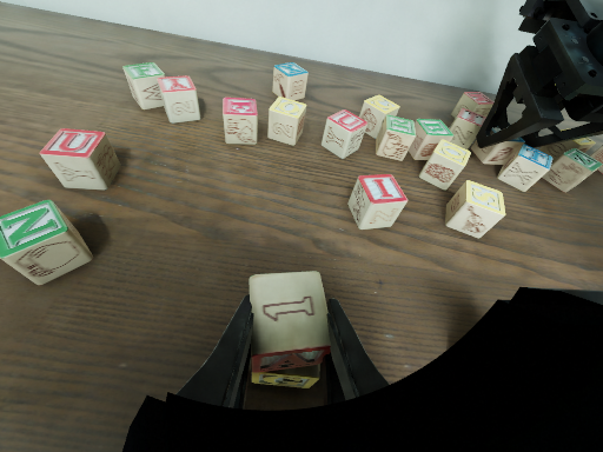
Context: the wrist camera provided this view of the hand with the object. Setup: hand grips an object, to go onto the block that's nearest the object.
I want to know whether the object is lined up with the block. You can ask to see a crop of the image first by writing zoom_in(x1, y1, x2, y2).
zoom_in(190, 270, 360, 440)
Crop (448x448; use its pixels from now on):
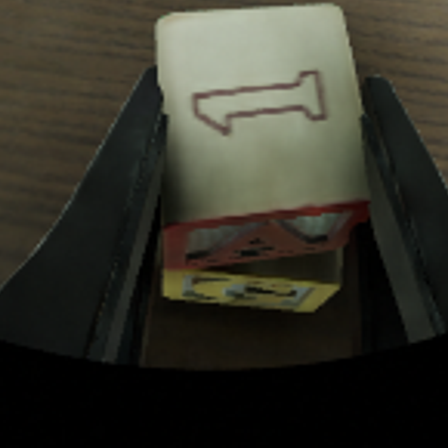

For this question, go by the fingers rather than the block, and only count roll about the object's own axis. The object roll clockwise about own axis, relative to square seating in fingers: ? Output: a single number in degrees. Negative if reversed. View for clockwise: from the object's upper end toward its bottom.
-9

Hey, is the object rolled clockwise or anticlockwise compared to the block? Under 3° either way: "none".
anticlockwise

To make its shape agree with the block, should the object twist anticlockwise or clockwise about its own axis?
clockwise

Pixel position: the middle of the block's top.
(261, 180)

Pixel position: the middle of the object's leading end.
(245, 166)

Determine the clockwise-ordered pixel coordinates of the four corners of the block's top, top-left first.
(193, 87), (344, 105), (340, 287), (164, 269)

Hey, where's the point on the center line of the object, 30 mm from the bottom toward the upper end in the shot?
(264, 100)

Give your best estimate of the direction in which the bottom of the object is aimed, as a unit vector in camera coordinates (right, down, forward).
[-0.15, 0.62, 0.77]

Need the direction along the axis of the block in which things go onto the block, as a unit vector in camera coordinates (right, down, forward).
[-0.14, 0.62, 0.77]

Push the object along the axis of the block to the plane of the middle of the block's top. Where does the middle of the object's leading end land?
(244, 169)

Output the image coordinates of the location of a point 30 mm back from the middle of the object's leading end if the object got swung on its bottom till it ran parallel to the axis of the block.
(264, 102)

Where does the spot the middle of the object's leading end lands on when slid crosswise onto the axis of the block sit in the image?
(263, 177)
